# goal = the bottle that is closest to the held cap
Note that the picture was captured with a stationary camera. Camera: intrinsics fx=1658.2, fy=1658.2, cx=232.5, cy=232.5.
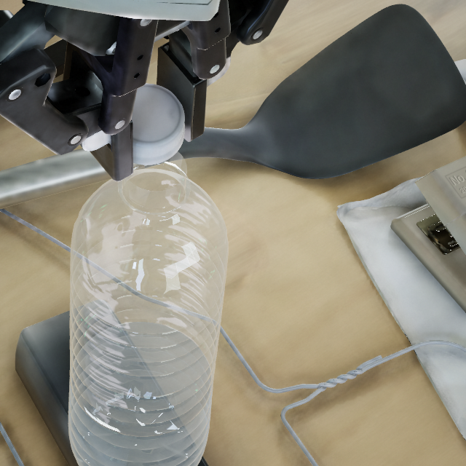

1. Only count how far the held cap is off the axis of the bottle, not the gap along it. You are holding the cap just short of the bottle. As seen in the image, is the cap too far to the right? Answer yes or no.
No

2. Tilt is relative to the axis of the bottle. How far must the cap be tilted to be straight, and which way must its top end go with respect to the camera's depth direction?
13 degrees, top end away from the camera

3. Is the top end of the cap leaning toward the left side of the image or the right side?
Right side

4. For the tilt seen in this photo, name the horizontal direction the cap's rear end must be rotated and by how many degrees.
Left, 2°
